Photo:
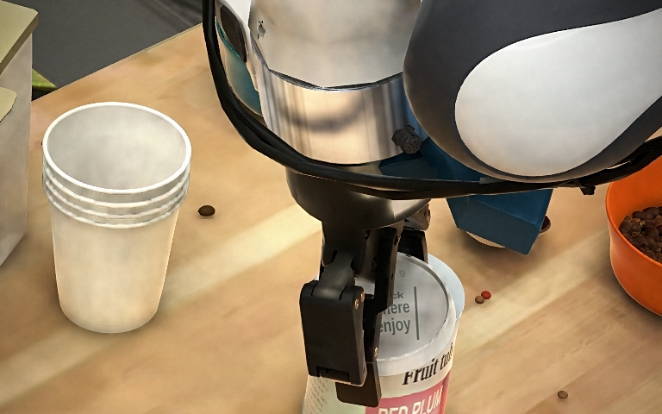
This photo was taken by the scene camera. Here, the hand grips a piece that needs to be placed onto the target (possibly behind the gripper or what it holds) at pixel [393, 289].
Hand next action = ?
Tilt the piece's upper end 6.6 deg right and 8.3 deg to the far side, pivoting on its bottom. Move the piece 5.5 mm right and 31.6 mm to the far side. Then slide it straight on.

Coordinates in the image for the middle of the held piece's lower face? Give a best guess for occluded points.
(378, 317)

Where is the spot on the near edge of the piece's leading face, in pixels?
(370, 377)

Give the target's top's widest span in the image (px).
144 px

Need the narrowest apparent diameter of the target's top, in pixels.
93 px

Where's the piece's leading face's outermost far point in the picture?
(385, 259)

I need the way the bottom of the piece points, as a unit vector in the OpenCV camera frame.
[0.03, 0.69, 0.72]

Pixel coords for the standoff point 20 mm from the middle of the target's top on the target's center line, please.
(397, 260)

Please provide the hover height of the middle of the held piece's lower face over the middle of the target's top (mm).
7.3 mm

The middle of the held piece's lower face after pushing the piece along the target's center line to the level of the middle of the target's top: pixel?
(376, 327)
